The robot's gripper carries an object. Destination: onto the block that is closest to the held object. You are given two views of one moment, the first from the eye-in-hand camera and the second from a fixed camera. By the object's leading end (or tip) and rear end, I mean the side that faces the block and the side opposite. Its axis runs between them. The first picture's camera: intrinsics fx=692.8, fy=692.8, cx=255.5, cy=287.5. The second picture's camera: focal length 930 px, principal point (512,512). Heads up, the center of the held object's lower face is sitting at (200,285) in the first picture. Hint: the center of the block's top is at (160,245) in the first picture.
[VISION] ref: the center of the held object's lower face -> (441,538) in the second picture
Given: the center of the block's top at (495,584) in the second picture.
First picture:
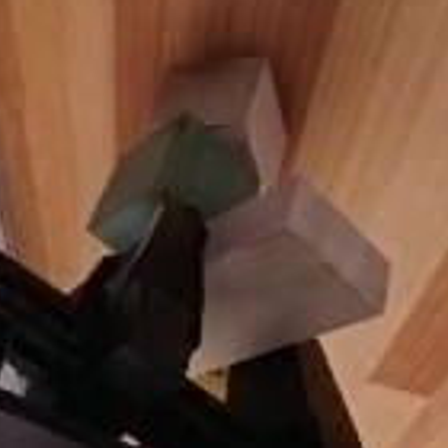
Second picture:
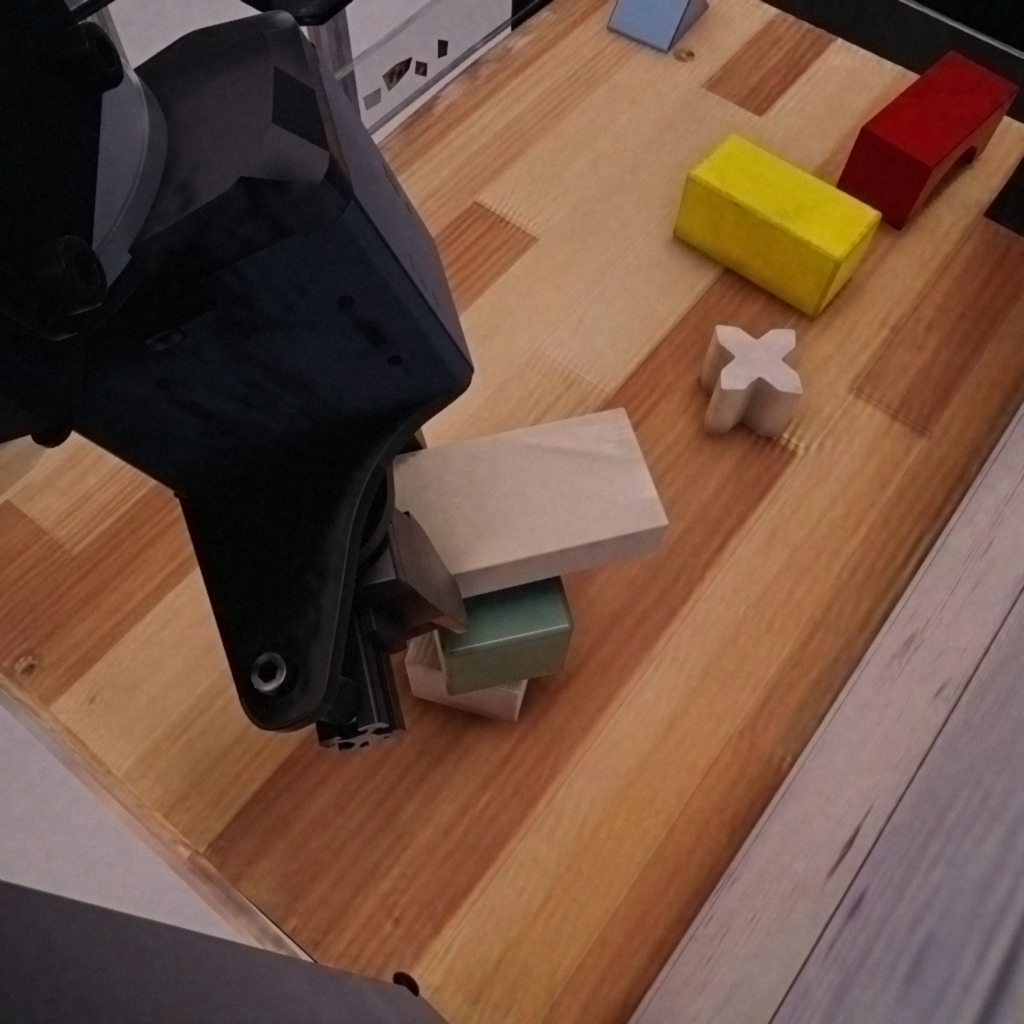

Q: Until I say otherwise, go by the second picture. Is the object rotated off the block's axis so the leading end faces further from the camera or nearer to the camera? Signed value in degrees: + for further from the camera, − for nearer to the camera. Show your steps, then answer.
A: If it were straight, the object would be seen about 27° from end-on
It's seen about 26° from end-on
Its rear end leans 27 - 26 = 1° nearer to the camera, so its leading end points further from the camera
Answer: 1
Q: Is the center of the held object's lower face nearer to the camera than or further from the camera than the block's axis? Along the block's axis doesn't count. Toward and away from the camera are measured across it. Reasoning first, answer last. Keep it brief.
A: The second picture: leading end at (441,538), block at (495,584)
The first picture: leading end at (200,285), block at (160,245)
Let g be the gap along the axis, d the offset away from the second picture's camera, and s the offset to the right in the second picture
s ≈ -11.6 mm
In the second picture it looks 9.5 mm out along the axis: 0.4 g + 0.91 d + 0.06 s = 9.5
In the first picture it looks 5.7 mm out along the axis: 0.8 g + 0.37 d + 0.47 s = 5.7
Solving: g = 11.0 mm, d = 6.4 mm
Answer: further
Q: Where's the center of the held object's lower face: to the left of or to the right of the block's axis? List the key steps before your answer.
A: Leading end at (441,538), block at (495,584)
Gap along the axis ≈ 10.9 mm
Pushed straight on, it lands at (443,560)
Its miss has a component of 51.6 px to the left
Scale that way ≈ 4.44 px/mm
Offset = 51.6 / 4.44 = 11.6 mm
Answer: left
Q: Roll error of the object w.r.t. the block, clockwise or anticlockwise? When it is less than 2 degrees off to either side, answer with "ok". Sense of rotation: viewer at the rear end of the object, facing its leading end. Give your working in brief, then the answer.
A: Across its leading end, its midline runs from (231,586) to (637,494)
Matched to the block, that would run from (231,582) to (638,497)
So it's rolled about 1° anticlockwise
Answer: ok
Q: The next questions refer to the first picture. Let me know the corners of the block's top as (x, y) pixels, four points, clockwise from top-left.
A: (81,230), (155,185), (242,259), (165,293)
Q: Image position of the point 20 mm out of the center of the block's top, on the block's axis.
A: (136,308)
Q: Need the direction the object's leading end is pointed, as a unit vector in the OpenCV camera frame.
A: [0.22, -0.78, 0.59]
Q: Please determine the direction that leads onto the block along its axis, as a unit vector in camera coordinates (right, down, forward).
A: [0.21, -0.78, 0.58]
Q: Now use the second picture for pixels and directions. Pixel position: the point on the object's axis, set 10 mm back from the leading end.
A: (439,517)
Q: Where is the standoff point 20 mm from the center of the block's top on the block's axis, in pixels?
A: (496,544)
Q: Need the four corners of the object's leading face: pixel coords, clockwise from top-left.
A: (223,524), (617,439), (659,552), (241,651)
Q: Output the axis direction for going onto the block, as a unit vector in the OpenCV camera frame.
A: [-0.02, 0.47, 0.88]
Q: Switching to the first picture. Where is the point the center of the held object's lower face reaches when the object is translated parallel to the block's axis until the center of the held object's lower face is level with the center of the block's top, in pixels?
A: (211,251)
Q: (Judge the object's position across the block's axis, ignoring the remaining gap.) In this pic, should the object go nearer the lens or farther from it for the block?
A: Farther
